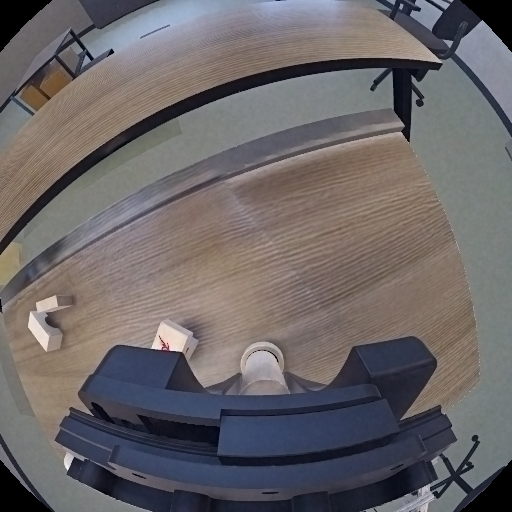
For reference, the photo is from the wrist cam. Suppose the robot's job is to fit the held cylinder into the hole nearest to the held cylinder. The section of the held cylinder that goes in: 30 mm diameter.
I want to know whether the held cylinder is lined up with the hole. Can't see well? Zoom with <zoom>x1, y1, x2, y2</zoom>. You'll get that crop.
<zoom>200, 320, 320, 440</zoom>
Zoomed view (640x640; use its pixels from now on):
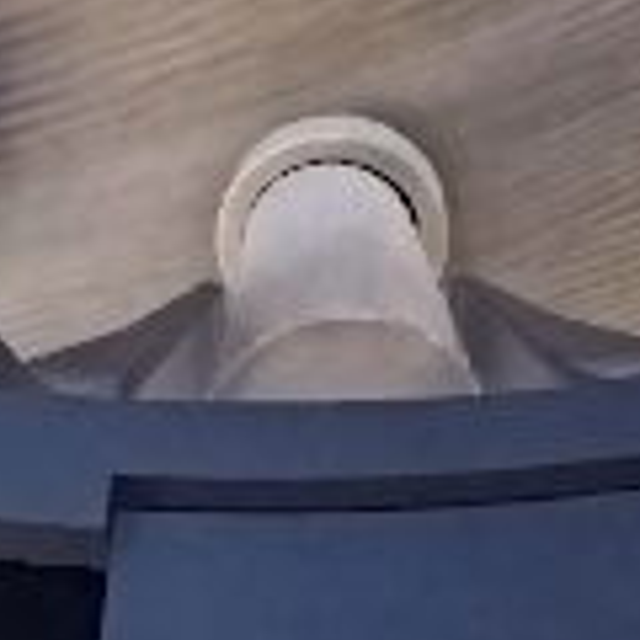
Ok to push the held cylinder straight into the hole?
No. Swing the held cylinder's back end 2 degrees to the left and 7 degrees further from the camera, pivoting on its leading end. Shift the held cylinder 1.6 mm further from the camera. Then guide it straight in.
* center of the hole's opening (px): [331, 243]
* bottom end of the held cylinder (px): [329, 243]
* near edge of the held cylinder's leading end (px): [336, 163]
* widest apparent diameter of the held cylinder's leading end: 170 px
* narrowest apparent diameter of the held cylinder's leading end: 157 px
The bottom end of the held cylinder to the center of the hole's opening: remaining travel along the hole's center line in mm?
Can't tell exactly from this far: about 0 to 19 mm. A closer look would settle it.
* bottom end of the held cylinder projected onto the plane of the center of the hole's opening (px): [329, 235]
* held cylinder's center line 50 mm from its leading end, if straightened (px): [316, 366]
